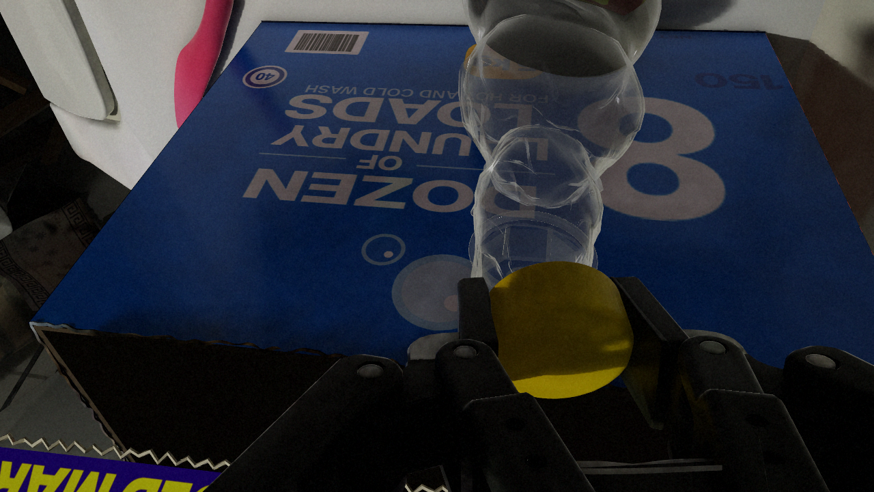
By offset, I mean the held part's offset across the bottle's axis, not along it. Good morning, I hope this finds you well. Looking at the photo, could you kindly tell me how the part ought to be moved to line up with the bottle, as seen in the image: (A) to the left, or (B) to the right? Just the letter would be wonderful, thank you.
A
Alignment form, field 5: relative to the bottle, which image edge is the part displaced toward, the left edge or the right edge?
Right edge
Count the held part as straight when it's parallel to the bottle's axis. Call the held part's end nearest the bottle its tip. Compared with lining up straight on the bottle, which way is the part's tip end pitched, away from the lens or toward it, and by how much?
Away from the lens, 3°
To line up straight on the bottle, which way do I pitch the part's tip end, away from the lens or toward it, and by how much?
Toward the lens, 3°
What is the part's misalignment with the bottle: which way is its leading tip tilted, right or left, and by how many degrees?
Left, 11 degrees
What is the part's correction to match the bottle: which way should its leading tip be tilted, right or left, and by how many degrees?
Right, 11 degrees
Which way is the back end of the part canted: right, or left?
It's canted right.
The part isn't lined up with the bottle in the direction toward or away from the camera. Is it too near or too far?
Too near
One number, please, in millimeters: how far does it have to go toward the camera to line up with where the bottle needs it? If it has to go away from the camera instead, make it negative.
-1.0 mm
